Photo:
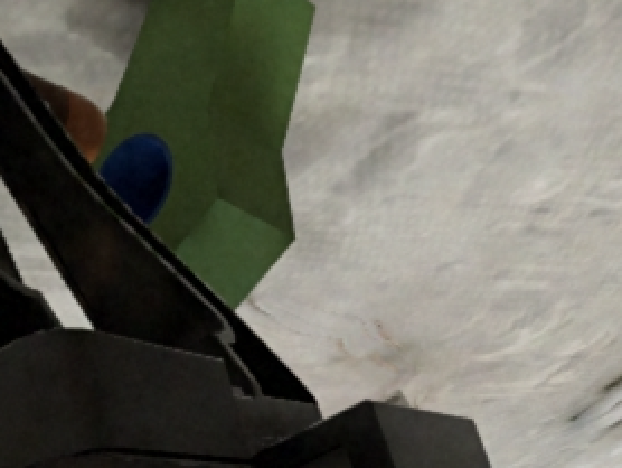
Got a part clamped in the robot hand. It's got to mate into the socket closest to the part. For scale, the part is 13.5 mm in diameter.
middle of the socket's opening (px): (130, 186)
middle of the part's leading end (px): (85, 143)
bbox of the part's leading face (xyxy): [60, 110, 112, 175]
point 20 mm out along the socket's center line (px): (49, 146)
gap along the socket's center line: 16.2 mm
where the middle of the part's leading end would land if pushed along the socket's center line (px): (150, 175)
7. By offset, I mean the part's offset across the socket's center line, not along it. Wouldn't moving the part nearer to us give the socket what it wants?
No
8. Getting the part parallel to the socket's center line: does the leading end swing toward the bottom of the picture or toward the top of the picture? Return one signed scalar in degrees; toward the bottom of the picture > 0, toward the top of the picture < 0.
-1
